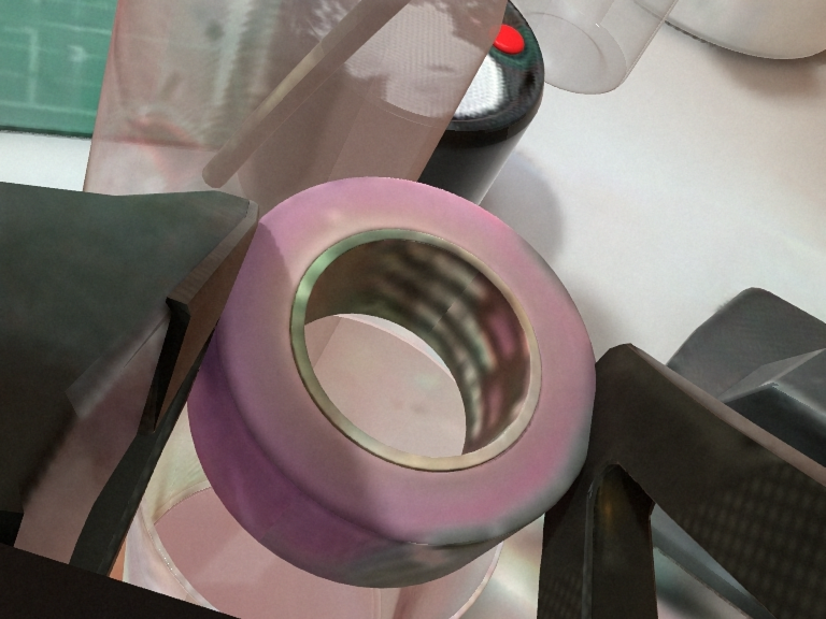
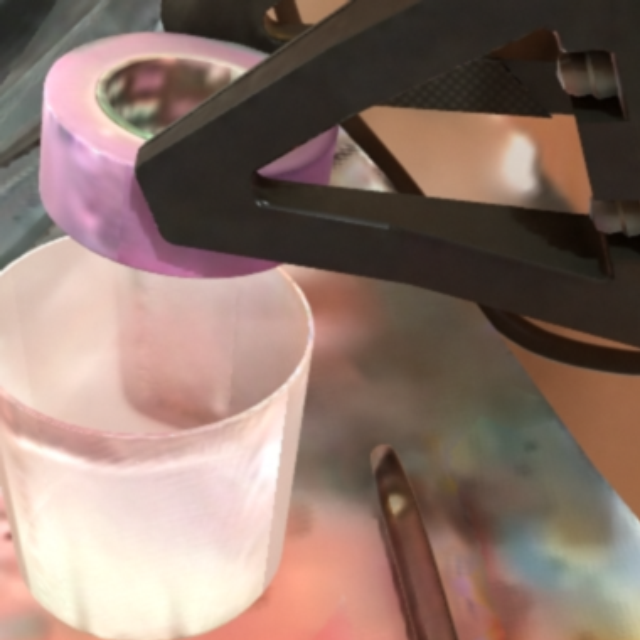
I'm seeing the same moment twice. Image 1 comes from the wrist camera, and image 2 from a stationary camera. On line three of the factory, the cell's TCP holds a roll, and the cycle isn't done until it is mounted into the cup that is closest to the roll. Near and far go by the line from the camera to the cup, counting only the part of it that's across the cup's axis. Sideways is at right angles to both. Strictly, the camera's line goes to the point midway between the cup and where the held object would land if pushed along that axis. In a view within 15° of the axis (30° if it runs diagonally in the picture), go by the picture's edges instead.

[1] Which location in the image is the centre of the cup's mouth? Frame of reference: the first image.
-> [333, 465]
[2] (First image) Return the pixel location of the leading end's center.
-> [368, 407]
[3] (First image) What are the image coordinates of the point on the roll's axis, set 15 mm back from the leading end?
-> [414, 351]
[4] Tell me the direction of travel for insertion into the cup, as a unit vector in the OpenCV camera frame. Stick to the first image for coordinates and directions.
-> [-0.33, 0.57, 0.75]
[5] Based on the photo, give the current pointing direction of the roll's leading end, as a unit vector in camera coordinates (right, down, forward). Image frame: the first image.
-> [-0.36, 0.48, 0.80]
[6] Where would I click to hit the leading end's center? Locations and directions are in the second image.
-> [183, 198]
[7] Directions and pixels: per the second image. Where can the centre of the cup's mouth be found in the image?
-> [145, 323]
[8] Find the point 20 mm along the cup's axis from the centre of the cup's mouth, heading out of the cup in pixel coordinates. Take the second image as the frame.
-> [143, 223]
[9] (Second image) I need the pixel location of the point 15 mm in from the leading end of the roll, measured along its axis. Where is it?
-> [193, 112]
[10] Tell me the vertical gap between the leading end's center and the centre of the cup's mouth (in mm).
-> 26.5 mm
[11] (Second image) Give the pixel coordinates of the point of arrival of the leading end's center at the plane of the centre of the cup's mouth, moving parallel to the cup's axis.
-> [184, 331]
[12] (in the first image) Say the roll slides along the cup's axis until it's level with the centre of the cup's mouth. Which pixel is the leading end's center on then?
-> [311, 501]
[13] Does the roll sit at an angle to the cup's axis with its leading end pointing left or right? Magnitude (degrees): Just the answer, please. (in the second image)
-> Left, 6°
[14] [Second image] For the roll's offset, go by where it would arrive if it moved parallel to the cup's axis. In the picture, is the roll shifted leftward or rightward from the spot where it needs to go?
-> It's shifted rightward.
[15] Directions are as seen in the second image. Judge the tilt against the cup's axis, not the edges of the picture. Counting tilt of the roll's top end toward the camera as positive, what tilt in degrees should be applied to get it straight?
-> 2°
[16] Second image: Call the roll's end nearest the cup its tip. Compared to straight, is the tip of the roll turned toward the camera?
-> Yes
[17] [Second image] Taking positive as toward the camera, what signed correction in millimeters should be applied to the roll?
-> -2.3 mm
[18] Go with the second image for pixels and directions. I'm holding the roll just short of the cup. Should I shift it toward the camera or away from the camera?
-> I should shift it away from the camera.
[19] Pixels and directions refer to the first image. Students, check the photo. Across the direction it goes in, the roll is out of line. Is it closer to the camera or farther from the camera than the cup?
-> Closer
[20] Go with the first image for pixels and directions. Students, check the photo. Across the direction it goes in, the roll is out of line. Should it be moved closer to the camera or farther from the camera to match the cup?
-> Farther
